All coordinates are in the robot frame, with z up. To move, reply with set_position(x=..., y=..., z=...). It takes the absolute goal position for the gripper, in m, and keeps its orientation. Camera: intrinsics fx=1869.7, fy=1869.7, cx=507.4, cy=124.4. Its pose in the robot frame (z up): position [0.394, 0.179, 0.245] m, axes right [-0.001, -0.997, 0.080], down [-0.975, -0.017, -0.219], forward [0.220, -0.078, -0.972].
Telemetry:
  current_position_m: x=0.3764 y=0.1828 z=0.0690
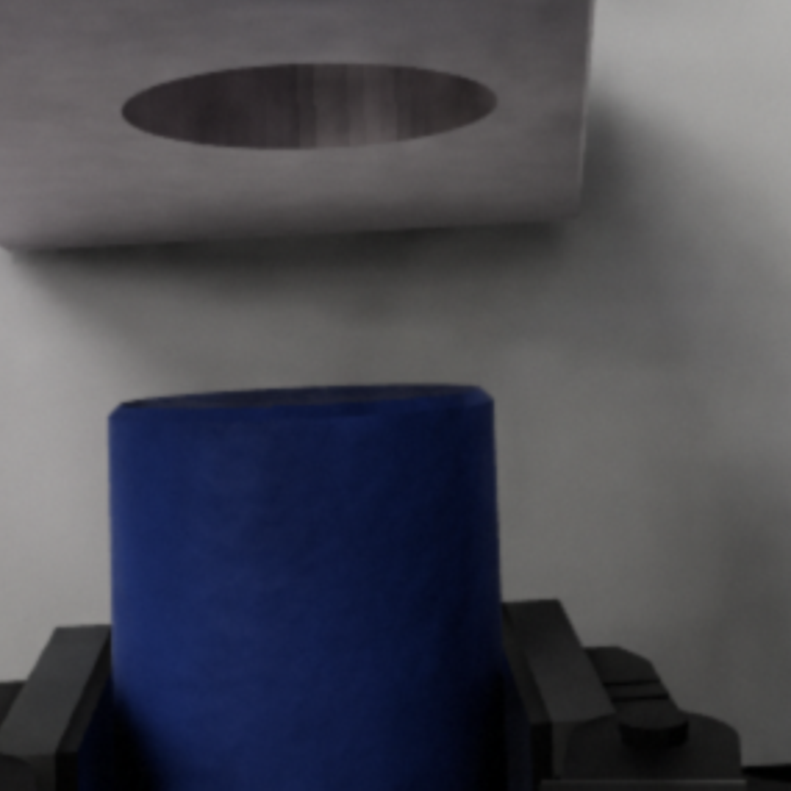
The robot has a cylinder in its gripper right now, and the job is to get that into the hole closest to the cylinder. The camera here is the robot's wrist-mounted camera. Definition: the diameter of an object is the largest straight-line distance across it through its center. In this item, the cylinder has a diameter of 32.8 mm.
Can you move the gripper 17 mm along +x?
set_position(x=0.3934, y=0.1828, z=0.0690)

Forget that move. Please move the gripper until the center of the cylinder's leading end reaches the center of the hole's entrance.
set_position(x=0.4022, y=0.1826, z=0.0662)
